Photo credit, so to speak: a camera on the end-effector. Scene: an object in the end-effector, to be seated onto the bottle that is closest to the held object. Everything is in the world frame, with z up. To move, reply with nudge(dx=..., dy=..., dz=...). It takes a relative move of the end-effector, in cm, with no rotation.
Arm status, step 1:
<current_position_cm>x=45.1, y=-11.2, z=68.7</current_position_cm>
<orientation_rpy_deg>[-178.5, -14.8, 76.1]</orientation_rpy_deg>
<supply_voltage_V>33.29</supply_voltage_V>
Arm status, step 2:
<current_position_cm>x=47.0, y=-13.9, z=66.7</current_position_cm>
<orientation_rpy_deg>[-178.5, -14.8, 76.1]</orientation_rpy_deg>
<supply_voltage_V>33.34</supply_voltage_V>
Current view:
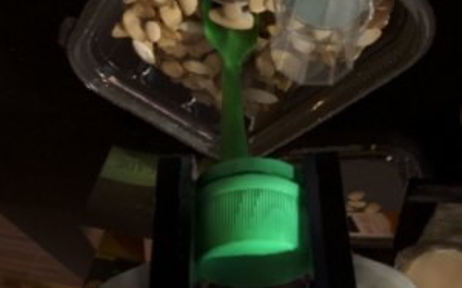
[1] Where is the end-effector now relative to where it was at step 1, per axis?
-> x=1.9, y=-2.7, z=-2.0

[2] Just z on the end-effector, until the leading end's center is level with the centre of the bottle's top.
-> nudge(dx=0.0, dy=0.0, dz=-3.7)
